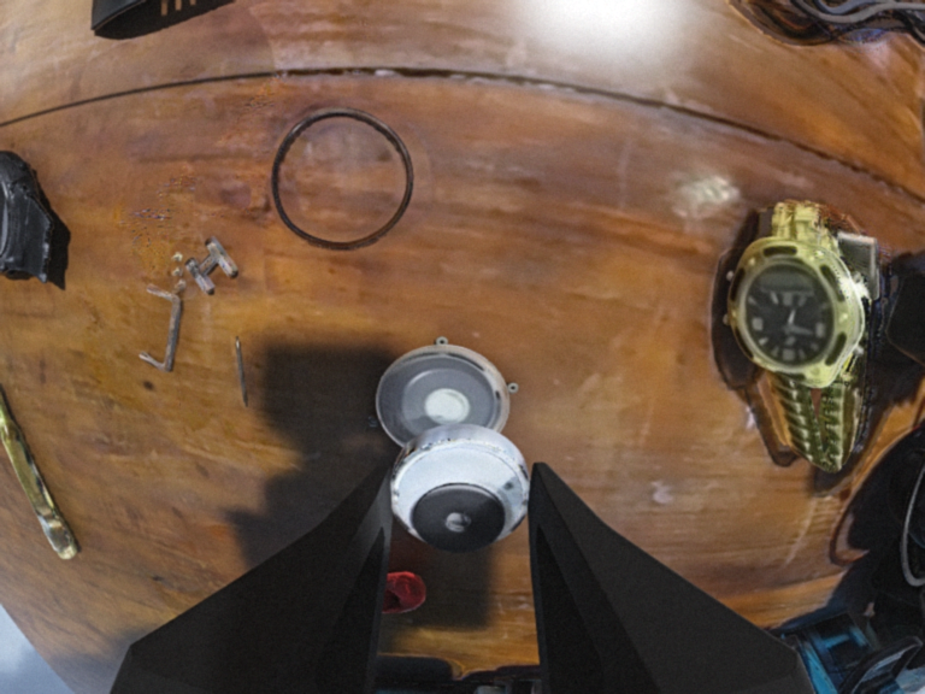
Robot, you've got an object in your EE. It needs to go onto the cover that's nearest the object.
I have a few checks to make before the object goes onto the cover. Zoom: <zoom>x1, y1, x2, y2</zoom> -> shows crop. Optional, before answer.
<zoom>280, 220, 650, 590</zoom>
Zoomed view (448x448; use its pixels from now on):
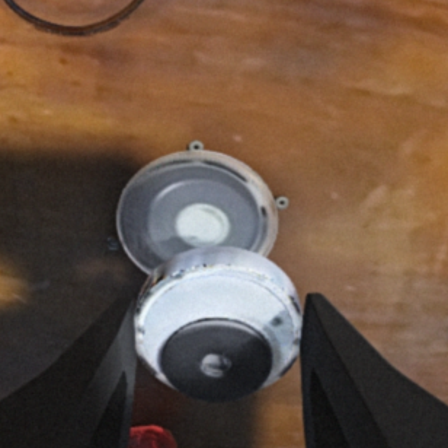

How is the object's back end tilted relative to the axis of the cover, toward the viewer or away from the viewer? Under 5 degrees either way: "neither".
neither

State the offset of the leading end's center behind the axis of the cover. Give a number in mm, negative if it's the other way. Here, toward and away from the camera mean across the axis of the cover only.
2

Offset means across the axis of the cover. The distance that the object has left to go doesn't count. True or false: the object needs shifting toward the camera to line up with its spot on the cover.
True

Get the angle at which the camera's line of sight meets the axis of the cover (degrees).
30

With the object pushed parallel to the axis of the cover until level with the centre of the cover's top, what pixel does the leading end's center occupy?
(221,239)

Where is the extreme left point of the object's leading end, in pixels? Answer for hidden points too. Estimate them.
(136,311)

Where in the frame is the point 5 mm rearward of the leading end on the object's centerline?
(218,331)

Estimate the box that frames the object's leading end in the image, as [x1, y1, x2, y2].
[137, 246, 300, 377]

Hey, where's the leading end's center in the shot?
(218,317)

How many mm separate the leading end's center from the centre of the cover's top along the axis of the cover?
33 mm

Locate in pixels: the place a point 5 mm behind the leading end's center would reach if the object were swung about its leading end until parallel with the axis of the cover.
(217,332)

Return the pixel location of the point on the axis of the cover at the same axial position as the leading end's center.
(192,306)

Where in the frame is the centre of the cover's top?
(200,230)
